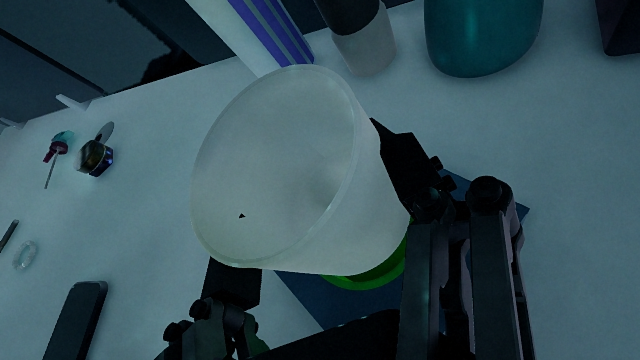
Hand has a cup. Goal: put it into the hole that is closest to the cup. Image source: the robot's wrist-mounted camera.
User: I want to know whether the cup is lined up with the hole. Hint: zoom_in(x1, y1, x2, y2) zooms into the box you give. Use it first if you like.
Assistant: zoom_in(230, 90, 500, 360)
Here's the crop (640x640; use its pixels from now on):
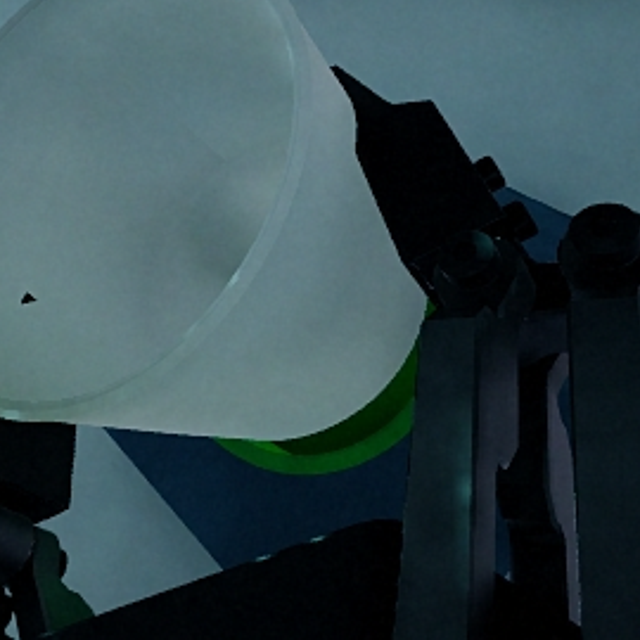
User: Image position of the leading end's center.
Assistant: [278, 281]
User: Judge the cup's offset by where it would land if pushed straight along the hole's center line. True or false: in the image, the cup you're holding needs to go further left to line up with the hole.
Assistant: True
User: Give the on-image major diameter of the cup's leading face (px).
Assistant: 300
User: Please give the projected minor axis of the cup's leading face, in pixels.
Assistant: 263
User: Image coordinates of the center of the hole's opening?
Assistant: [300, 312]
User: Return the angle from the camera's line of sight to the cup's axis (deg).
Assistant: 30
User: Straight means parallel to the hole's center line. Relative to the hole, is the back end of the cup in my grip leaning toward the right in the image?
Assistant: No
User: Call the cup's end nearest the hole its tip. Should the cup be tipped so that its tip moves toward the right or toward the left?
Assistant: Its tip should move toward the left.
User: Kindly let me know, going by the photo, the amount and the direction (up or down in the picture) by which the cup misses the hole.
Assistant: Down, 1.5 mm
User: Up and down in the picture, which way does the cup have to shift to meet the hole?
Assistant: Up
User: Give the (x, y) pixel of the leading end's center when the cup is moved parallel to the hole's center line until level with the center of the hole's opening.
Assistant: [320, 314]
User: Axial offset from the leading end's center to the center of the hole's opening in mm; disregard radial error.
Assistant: 31.2 mm
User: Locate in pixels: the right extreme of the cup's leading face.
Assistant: [429, 252]
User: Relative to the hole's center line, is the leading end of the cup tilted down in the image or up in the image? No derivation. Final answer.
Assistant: up
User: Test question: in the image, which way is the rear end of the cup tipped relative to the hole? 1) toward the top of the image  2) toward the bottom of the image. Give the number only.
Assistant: 2
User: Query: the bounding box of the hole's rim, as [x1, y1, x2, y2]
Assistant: [183, 189, 439, 455]
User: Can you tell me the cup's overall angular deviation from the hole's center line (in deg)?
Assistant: 3
